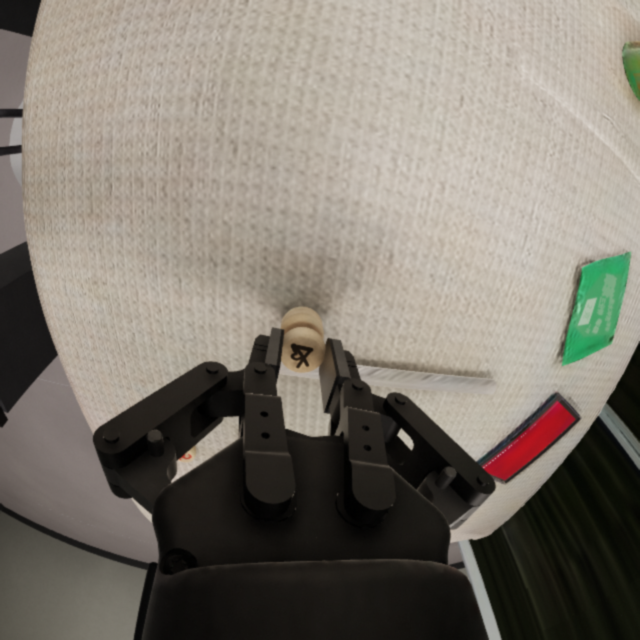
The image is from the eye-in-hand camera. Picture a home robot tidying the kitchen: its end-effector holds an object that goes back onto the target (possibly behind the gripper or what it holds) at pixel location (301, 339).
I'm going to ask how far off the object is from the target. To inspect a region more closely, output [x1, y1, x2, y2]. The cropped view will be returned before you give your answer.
[260, 280, 360, 380]
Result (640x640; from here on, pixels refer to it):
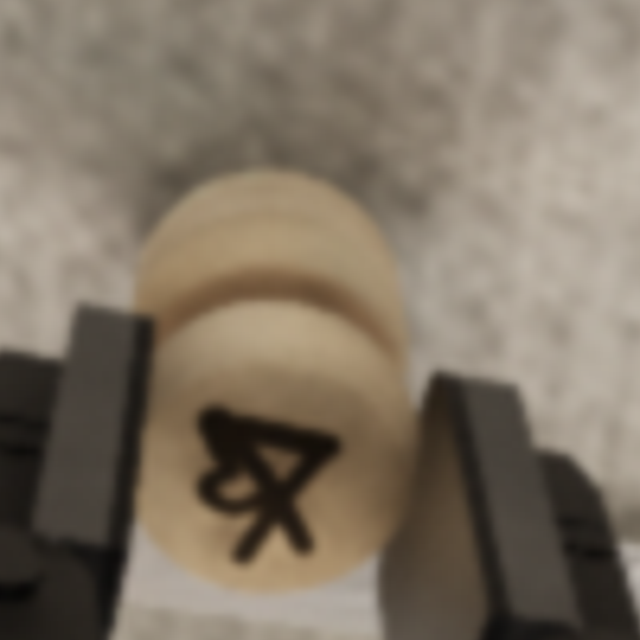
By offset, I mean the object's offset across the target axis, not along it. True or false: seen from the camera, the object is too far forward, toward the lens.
False
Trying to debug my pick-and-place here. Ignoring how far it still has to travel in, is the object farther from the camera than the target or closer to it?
Farther
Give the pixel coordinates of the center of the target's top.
(267, 382)
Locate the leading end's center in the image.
(269, 414)
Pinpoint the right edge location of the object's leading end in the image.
(406, 413)
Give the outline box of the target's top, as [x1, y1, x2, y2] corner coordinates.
[135, 266, 400, 493]
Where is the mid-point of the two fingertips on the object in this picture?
(271, 482)
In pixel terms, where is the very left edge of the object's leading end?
(131, 415)
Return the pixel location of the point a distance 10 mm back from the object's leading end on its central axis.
(269, 477)
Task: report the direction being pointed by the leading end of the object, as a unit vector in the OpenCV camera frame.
[-0.06, -0.45, 0.89]
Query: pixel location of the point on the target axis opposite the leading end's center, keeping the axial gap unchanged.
(267, 397)
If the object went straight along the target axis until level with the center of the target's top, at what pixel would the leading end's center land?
(269, 399)
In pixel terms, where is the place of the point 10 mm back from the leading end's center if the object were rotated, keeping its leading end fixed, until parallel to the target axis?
(269, 480)
